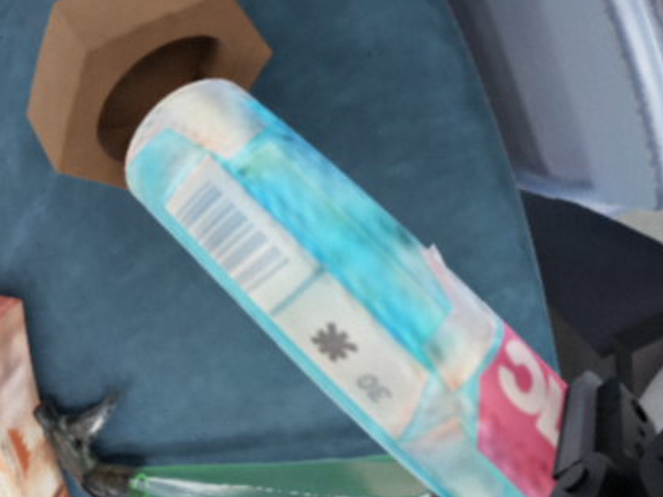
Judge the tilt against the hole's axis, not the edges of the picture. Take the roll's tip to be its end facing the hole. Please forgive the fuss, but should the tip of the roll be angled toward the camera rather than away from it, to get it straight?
Yes
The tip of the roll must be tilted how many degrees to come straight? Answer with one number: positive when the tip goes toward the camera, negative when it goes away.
+6.9°
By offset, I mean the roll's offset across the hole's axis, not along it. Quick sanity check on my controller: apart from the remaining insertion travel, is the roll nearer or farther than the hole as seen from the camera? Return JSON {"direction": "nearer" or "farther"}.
{"direction": "farther"}
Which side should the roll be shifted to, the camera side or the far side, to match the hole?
The camera side, 7.8 mm.
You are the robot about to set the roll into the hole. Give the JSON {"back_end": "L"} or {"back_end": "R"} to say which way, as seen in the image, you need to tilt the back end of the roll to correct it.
{"back_end": "L"}
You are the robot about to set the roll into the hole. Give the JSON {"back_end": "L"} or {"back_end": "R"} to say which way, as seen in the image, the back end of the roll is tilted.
{"back_end": "R"}
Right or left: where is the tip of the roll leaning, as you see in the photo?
left
